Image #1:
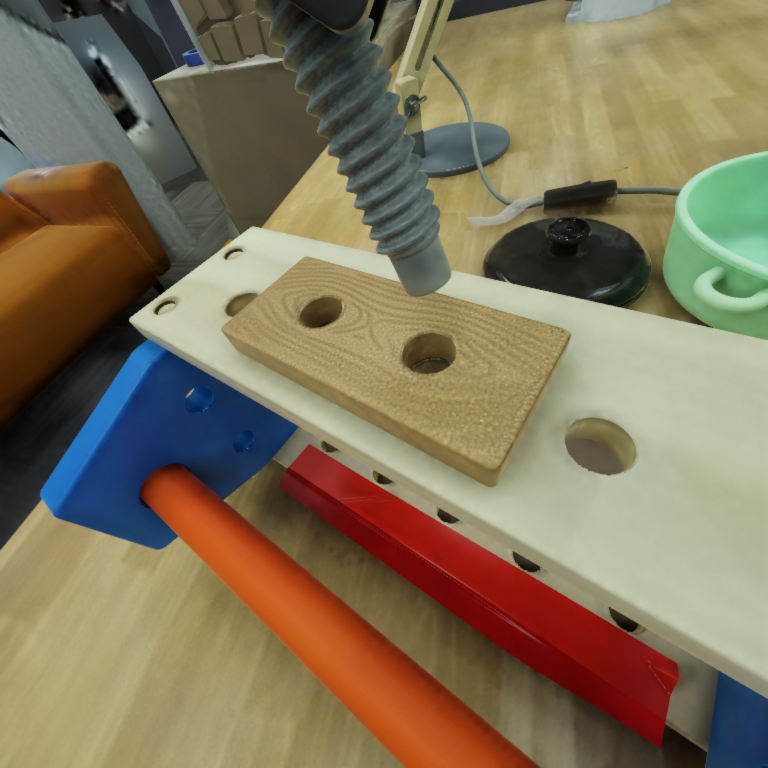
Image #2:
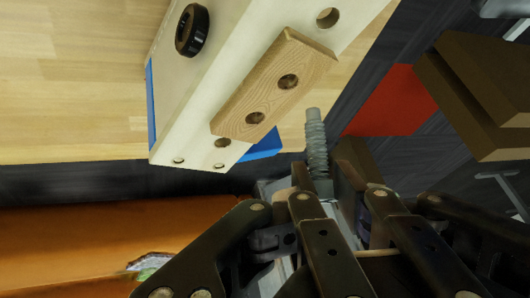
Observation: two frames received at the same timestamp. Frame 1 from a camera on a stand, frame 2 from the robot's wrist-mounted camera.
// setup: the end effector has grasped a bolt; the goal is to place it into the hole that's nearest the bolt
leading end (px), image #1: (429,283)
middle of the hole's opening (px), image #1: (428,351)
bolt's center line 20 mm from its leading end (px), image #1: (377,160)
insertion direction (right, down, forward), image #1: [0.19, 0.60, 0.78]
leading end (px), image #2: (312,109)
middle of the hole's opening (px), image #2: (288,82)
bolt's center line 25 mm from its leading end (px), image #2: (316,151)
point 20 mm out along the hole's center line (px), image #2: (297,106)
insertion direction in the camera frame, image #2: [-0.23, -0.82, 0.52]
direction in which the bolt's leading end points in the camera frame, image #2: [-0.05, -0.95, 0.30]
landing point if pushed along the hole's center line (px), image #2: (299,78)
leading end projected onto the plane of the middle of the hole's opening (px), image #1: (438,373)

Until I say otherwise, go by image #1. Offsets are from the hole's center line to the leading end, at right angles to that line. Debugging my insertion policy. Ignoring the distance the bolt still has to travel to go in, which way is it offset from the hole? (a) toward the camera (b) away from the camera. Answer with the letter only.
a

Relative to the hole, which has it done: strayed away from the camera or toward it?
toward

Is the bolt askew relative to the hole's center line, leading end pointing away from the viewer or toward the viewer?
toward

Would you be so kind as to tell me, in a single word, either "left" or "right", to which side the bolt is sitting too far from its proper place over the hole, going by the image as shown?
right

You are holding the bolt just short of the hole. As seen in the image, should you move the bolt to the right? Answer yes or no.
No

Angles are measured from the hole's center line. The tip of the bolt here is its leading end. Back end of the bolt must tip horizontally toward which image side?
Right

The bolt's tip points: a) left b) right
b
